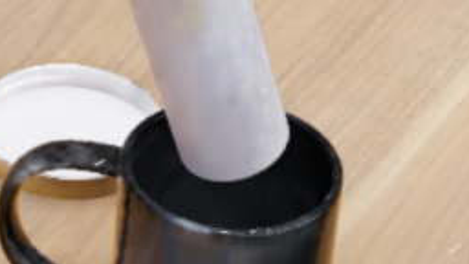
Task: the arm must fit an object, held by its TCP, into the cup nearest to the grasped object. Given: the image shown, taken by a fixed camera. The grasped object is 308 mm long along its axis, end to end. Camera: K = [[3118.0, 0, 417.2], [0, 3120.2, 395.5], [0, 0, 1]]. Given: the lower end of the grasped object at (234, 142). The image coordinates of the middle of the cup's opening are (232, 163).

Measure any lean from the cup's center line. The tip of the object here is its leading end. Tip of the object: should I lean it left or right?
Left.

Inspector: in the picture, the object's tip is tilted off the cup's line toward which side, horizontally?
Right

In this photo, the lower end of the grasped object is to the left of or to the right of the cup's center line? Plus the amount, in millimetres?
0 mm

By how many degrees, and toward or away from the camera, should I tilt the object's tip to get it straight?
9 degrees, toward the camera.

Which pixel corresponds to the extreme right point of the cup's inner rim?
(336, 174)

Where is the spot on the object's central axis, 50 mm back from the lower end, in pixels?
(207, 52)

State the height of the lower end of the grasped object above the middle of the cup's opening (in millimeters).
11 mm

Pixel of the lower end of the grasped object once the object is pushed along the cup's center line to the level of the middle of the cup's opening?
(232, 163)

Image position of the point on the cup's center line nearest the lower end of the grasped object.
(234, 142)

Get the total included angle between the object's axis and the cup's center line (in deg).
19 deg
